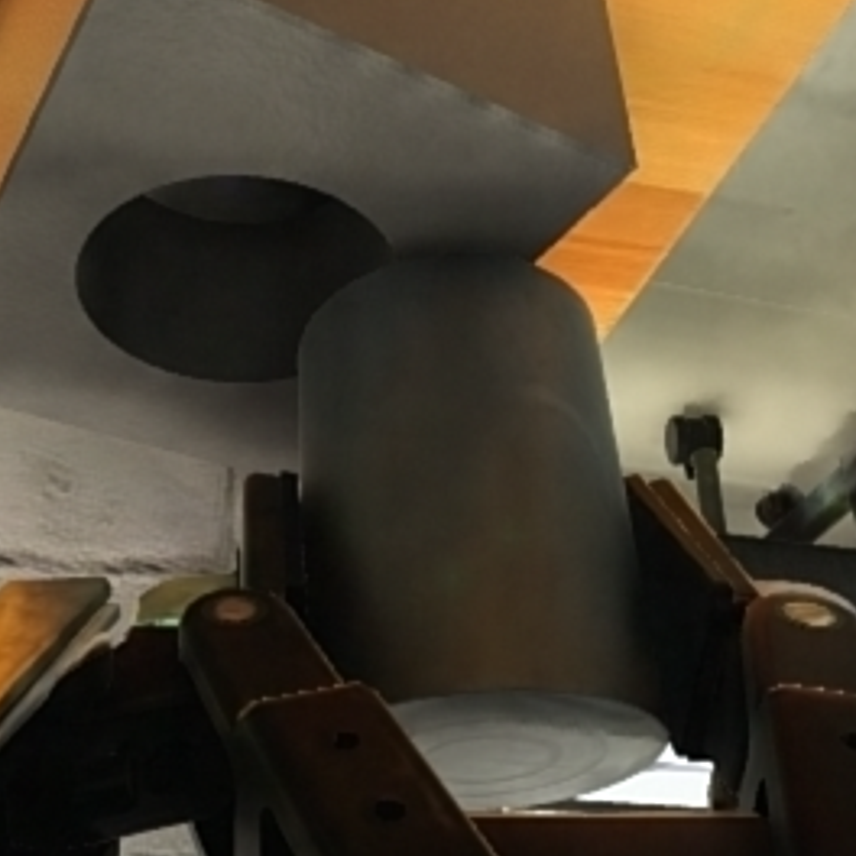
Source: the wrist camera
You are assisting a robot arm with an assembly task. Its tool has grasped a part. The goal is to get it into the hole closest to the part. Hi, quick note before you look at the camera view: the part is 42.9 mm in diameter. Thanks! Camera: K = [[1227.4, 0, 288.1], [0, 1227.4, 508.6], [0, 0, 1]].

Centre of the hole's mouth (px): (238, 290)
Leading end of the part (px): (445, 352)
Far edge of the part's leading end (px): (438, 435)
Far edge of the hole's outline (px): (252, 382)
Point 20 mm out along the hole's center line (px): (236, 411)
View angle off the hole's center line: 51°
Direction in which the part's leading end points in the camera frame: [-0.01, -0.86, 0.51]
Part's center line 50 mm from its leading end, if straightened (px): (473, 677)
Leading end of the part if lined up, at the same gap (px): (238, 310)
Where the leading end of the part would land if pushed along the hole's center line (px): (443, 333)

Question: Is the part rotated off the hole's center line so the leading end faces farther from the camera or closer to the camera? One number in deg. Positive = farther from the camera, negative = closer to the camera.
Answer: 2

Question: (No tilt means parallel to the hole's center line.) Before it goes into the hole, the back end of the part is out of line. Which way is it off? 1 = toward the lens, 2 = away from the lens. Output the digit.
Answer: 1

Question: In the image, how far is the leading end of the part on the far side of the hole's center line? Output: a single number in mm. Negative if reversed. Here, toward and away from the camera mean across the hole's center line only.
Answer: 12

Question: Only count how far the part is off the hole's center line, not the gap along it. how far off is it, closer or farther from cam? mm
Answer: farther, 12 mm
